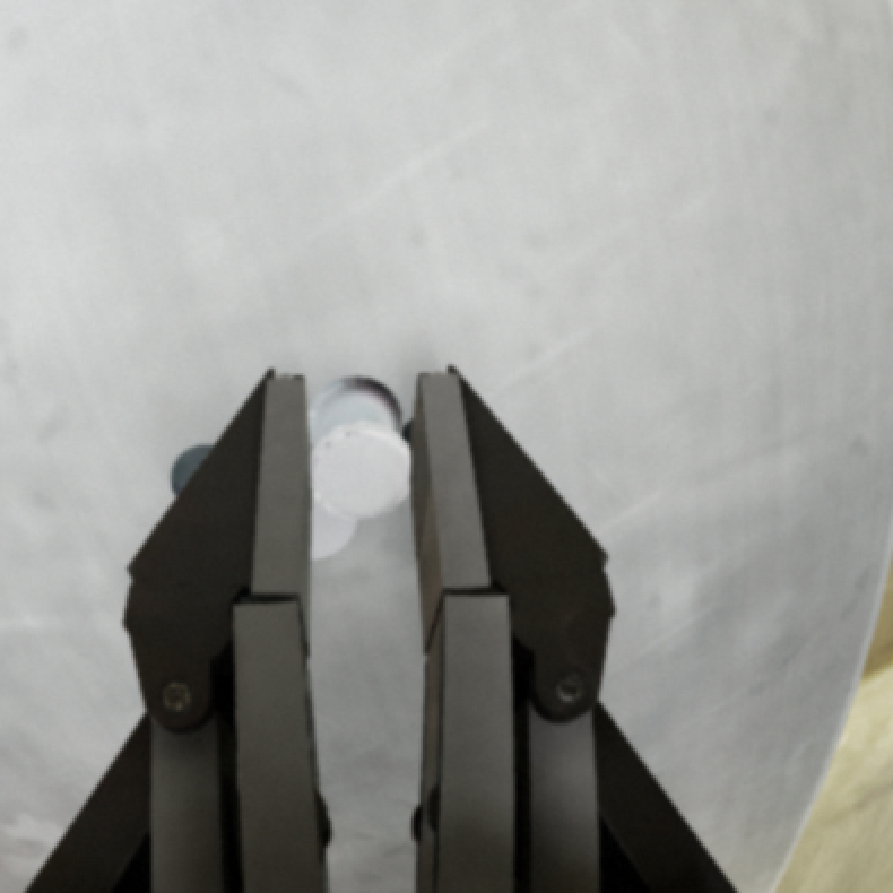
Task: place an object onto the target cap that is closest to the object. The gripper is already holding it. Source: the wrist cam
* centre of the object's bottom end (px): [360, 469]
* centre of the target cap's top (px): [355, 425]
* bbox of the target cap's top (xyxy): [307, 380, 403, 467]
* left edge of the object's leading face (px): [307, 476]
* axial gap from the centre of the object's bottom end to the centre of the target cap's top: 14.6 mm
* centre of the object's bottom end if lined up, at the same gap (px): [360, 459]
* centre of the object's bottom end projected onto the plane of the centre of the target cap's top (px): [355, 434]
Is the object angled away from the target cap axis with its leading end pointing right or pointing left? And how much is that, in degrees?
left, 1 degree
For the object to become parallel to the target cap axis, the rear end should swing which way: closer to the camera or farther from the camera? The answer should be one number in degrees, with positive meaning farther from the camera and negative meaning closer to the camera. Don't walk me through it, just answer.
0
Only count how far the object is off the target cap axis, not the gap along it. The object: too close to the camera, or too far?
Too far
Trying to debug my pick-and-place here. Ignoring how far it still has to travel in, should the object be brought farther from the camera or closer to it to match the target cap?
Closer
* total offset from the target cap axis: 2.0 mm
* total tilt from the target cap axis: 1 degree
